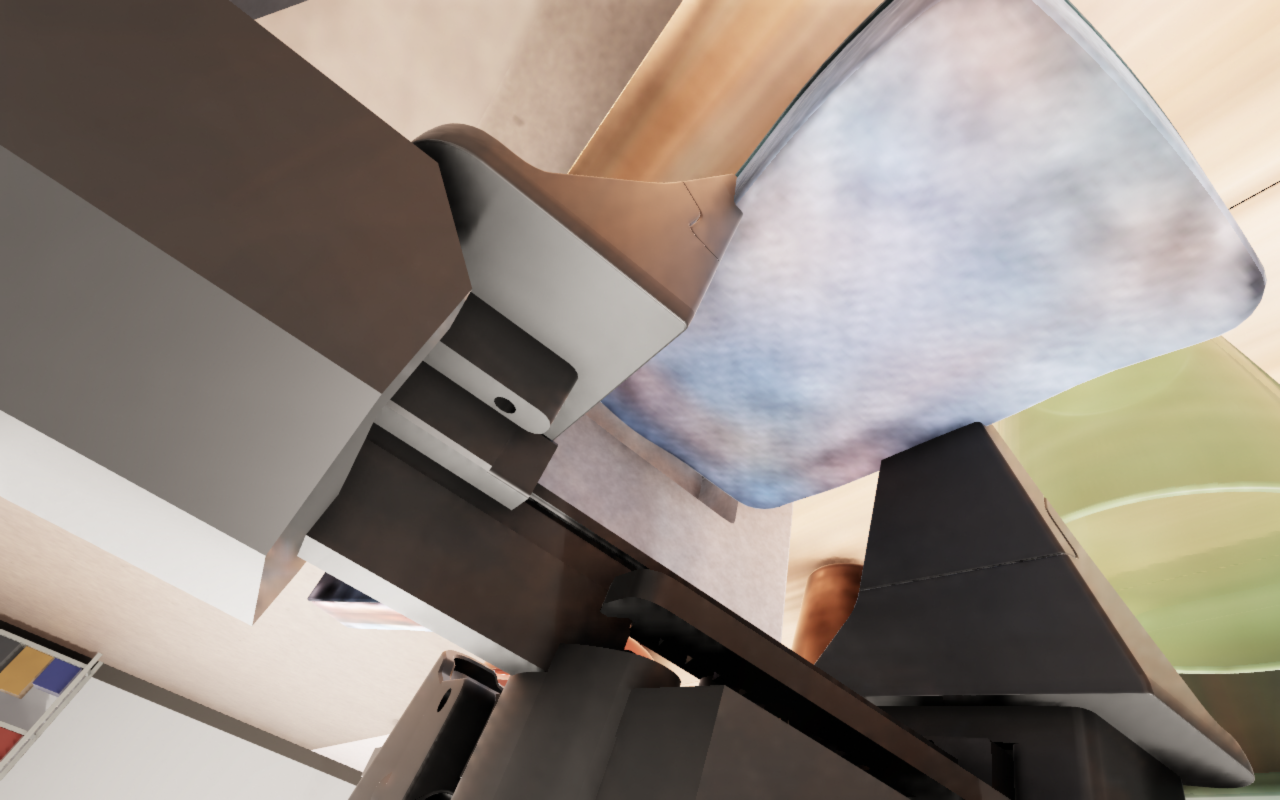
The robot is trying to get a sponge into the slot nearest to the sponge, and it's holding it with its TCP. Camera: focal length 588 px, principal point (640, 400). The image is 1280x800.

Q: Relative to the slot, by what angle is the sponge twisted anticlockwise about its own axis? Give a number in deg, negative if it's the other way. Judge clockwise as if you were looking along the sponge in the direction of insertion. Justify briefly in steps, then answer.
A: Across its leading end, its midline runs from (598, 359) to (746, 469)
Matched to the slot, that would run from (597, 361) to (747, 466)
So it's rolled about 2° clockwise
=> -2
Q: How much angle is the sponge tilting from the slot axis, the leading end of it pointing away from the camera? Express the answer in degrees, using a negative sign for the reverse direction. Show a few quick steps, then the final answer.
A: If it were straight, the sponge would be seen about 51° from end-on
It's seen about 45° from end-on
Its back end leans 51 - 45 = 6° nearer to the camera, so its leading end points further from the camera
=> 6
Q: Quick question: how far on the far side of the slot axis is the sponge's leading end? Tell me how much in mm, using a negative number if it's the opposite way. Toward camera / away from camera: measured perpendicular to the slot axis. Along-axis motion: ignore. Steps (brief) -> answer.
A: Leading end at (675, 416), slot at (660, 426)
Gap along the axis ≈ 10.0 mm
Pushed straight in, it lands at (652, 430)
Its miss has a component of 10.0 px nearer to the camera
Scale that way ≈ 2.31 px/mm
Offset = 10.0 / 2.31 = 4.3 mm
=> -4.3
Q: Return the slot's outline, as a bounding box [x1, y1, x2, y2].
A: [551, 322, 746, 527]
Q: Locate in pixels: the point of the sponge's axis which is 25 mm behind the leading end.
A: (736, 375)
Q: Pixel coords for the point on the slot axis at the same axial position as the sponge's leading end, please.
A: (684, 412)
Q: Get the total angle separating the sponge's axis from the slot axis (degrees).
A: 7
